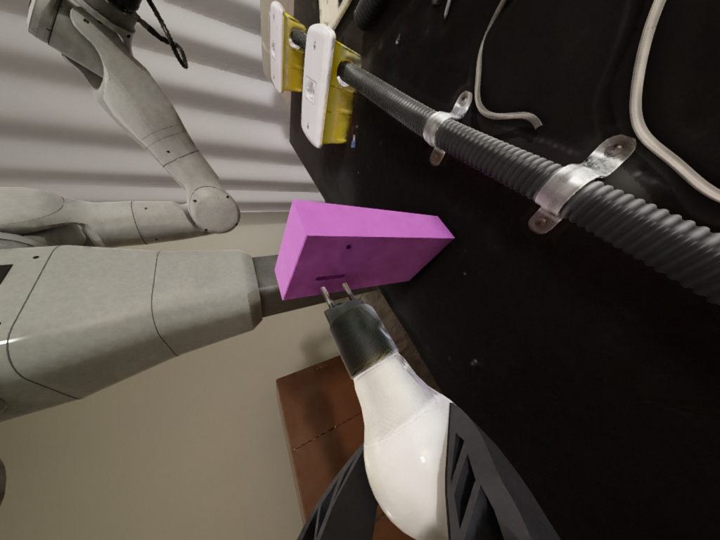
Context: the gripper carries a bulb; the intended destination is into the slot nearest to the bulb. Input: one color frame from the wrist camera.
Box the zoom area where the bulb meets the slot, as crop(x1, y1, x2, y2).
crop(260, 250, 440, 430)
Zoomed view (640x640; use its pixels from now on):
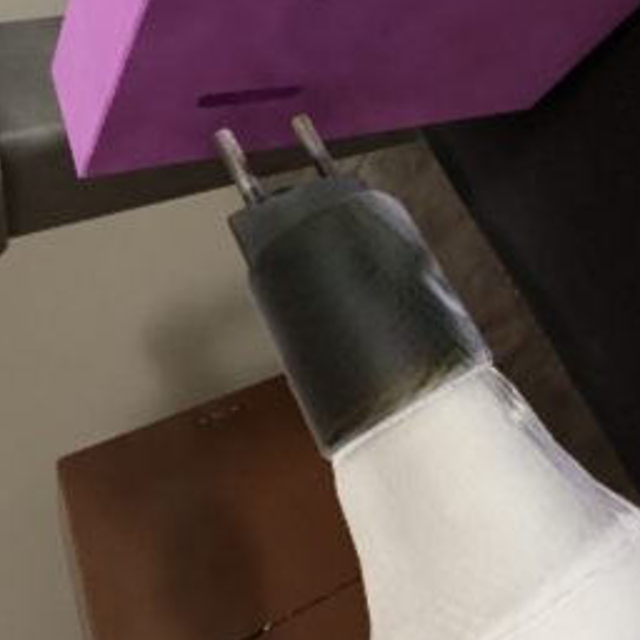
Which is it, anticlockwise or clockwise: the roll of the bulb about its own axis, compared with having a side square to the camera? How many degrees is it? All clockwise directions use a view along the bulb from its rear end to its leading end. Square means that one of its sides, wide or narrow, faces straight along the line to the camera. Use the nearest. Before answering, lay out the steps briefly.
Across its leading end, its midline runs from [213, 134] to [304, 117]
Square to the camera, that would run from [212, 150] to [308, 100]
So it's rolled about 35° clockwise
So: clockwise, 35 degrees
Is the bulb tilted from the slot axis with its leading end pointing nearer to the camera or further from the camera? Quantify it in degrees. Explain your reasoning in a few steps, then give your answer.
If it were straight, the bulb would be seen about 65° from end-on
It's seen about 63° from end-on
Its rear end leans 65 - 63 = 2° nearer to the camera, so its leading end points further from the camera
So: further, 2 degrees
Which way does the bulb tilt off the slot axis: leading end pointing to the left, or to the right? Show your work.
Leading end at [261, 125]
50 mm back along its center line: [375, 346]
If it were straight, that would be at [353, 358]
The difference has a component of 24.7 px to the right
At about 5.6 px/mm, that's 24.7 / 5.6 = 4.4 mm
Its rear end leans asin(4.4 / 50) = 5° that way, so its leading end points to the left
So: left
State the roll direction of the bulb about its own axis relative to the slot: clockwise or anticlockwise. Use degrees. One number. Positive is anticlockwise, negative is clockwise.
-2
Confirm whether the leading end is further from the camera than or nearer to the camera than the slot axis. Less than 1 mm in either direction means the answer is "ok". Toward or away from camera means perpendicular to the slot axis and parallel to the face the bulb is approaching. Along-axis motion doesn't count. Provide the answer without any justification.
further
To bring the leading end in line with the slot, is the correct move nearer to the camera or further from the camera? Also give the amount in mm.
nearer, 7.2 mm
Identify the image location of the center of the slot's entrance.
[251, 96]
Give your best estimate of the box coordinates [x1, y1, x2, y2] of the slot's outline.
[197, 85, 302, 107]
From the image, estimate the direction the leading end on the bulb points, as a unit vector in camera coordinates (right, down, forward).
[-0.47, -0.76, 0.45]
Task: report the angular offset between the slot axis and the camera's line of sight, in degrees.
62 degrees
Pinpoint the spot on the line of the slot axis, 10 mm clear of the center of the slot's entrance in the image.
[268, 138]
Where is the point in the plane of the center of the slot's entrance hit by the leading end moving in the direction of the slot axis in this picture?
[255, 111]
